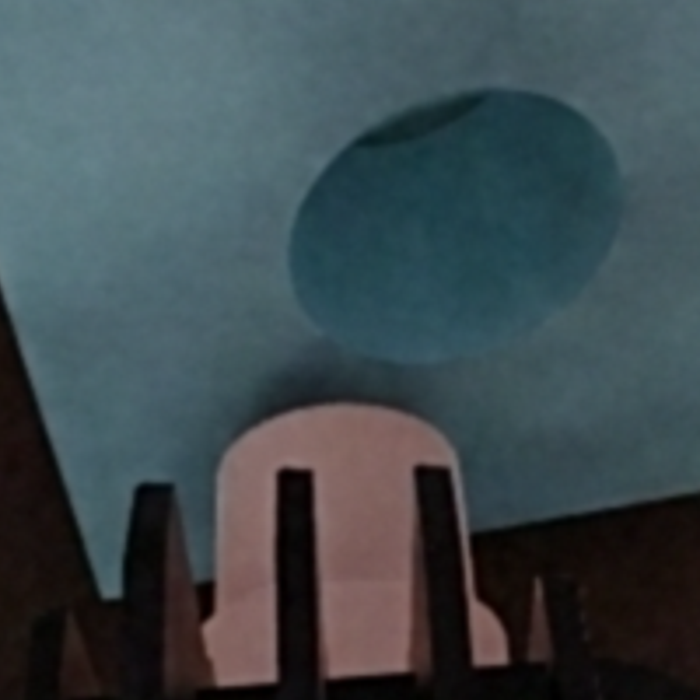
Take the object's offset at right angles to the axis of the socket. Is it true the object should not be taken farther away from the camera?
Yes

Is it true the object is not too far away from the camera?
No

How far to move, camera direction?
16.5 mm toward the camera.

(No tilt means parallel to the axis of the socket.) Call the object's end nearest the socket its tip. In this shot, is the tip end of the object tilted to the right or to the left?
It's tilted to the right.

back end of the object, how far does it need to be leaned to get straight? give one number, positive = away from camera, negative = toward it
-5.9°

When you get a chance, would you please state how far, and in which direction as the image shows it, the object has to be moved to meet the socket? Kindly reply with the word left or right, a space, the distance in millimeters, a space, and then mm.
right 16.6 mm

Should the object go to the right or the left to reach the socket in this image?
The right
